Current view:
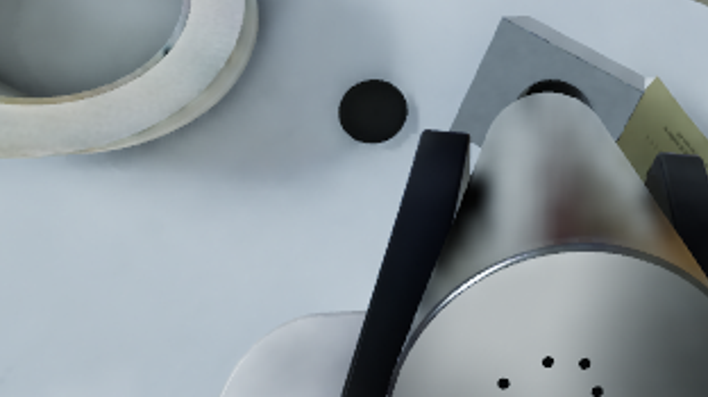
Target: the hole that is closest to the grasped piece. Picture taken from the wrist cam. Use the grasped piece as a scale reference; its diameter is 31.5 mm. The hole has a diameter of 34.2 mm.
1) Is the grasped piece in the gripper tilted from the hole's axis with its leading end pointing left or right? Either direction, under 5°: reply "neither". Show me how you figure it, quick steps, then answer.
Leading end at (547, 155)
50 mm back along its center line: (558, 258)
If it were straight, that would be at (473, 261)
The difference has a component of 83.3 px right
At about 6.85 px/mm, that's 83.3 / 6.85 = 12.2 mm
Its rear end leans asin(12.2 / 50) = 14° that way, so its leading end points left
So: left
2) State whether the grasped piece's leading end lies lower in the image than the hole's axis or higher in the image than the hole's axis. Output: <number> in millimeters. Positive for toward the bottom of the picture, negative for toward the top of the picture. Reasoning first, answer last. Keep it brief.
Leading end at (547, 155), hole at (552, 122)
Gap along the axis ≈ 67.6 mm
Pushed straight in, it lands at (584, 103)
Its miss has a component of 20.4 px toward the top of the picture
Scale that way ≈ 2.5 px/mm
Offset = 20.4 / 2.5 = 8.2 mm
So: -8.2
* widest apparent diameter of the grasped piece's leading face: 128 px
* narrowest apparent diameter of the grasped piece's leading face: 123 px
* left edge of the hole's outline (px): (510, 120)
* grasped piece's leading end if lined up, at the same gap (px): (498, 184)
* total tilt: 14°
